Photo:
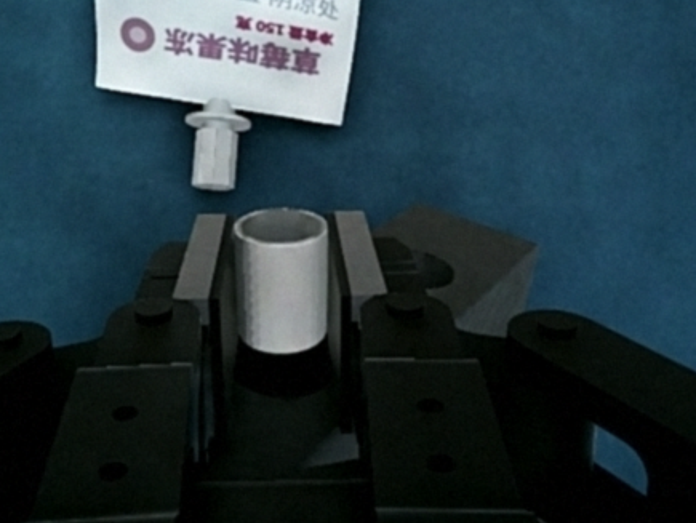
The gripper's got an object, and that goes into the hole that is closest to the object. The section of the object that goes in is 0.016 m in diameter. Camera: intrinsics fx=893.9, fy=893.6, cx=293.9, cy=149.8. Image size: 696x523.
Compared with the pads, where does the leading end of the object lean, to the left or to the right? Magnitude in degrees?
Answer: Left, 1 degree
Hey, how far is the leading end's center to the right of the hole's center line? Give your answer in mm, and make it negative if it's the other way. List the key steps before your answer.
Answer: Leading end at (282, 331), hole at (279, 364)
Gap along the axis ≈ 5.8 mm
Pushed straight in, it lands at (278, 358)
Its miss has a component of 1.3 px to the left
Scale that way ≈ 5.56 px/mm
Offset = 1.3 / 5.56 = 0.2 mm
Answer: -0.2
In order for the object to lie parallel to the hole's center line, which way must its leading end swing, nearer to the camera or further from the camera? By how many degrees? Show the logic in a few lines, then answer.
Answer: Leading end at (282, 331)
20 mm back along its center line: (281, 228)
If it were straight, that would be at (295, 229)
The difference has a component of 0.9 px further from the camera
At about 2.46 px/mm, that's 0.9 / 2.46 = 0.4 mm
Its back end leans asin(0.4 / 20) = 1° that way, so its leading end points nearer to the camera
Answer: Further, 1 degree
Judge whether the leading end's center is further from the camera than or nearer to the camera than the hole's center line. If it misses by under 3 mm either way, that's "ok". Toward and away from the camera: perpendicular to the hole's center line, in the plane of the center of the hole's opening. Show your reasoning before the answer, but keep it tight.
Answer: Leading end at (282, 331), hole at (279, 364)
Gap along the axis ≈ 5.8 mm
Pushed straight in, it lands at (278, 358)
Its miss has a component of 5.1 px further from the camera
Scale that way ≈ 3.12 px/mm
Offset = 5.1 / 3.12 = 1.6 mm
Answer: ok
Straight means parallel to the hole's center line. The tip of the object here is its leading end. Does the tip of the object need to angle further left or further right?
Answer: Further left
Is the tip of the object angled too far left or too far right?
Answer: Too far right
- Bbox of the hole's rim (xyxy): [224, 334, 333, 397]
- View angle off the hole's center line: 57 degrees
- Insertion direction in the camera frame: [-0.12, 0.93, 0.34]
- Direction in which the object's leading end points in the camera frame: [0.01, 0.95, 0.32]
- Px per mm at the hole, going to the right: 5.6
